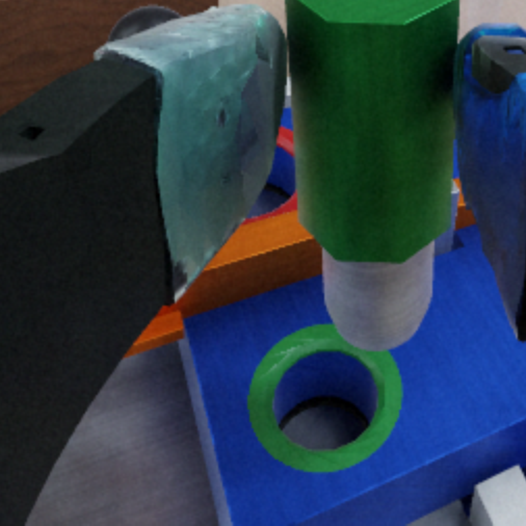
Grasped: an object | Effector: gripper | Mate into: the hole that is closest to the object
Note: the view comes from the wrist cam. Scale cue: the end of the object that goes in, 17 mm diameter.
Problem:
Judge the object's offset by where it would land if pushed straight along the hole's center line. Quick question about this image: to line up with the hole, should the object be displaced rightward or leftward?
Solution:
It should be displaced leftward.

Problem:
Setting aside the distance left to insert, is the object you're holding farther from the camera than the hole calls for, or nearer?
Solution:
Nearer

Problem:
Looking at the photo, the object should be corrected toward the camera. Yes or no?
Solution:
No

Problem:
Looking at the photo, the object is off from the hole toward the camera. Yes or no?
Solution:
Yes

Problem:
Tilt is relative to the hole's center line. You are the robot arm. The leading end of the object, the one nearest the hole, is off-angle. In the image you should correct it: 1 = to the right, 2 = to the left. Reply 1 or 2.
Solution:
2
